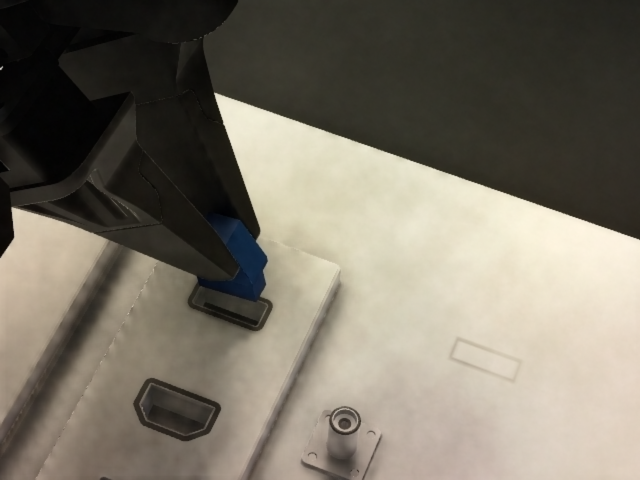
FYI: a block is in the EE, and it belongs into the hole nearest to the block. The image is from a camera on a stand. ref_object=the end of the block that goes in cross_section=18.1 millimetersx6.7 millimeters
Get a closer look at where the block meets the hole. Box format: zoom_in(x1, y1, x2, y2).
zoom_in(120, 190, 270, 340)
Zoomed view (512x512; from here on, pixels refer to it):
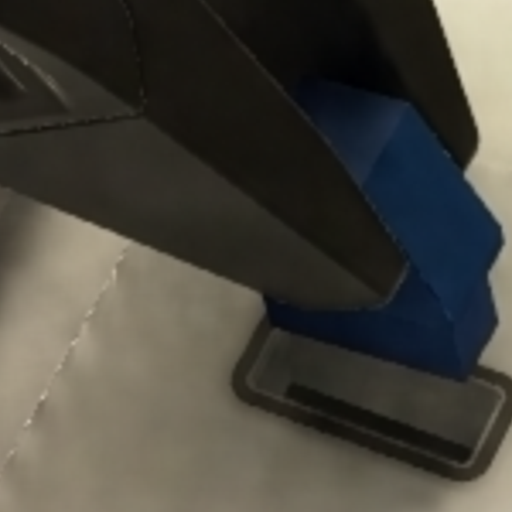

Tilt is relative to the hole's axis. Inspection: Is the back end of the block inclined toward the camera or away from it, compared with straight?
The back end is inclined 5° away from the camera.

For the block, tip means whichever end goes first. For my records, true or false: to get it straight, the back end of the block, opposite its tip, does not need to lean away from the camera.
True

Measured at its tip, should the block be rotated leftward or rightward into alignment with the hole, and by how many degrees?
Leftward, 9°

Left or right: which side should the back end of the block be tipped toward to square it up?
Right

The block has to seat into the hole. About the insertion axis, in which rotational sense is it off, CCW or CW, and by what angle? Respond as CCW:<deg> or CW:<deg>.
CW:2

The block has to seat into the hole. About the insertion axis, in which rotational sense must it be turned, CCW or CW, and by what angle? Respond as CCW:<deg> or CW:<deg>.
CCW:2

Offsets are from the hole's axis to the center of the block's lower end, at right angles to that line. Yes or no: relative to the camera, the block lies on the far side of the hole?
Yes

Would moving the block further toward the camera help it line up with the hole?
Yes
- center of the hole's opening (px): (376, 388)
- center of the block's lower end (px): (384, 324)
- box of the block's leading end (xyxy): [270, 265, 499, 384]
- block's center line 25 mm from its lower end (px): (333, 134)
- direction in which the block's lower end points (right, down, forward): [0.12, 0.62, 0.78]
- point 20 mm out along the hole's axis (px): (375, 257)
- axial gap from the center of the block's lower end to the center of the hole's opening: 5.2 mm
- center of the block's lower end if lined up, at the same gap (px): (376, 355)
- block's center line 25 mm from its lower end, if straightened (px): (383, 154)
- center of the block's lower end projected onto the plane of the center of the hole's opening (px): (384, 357)
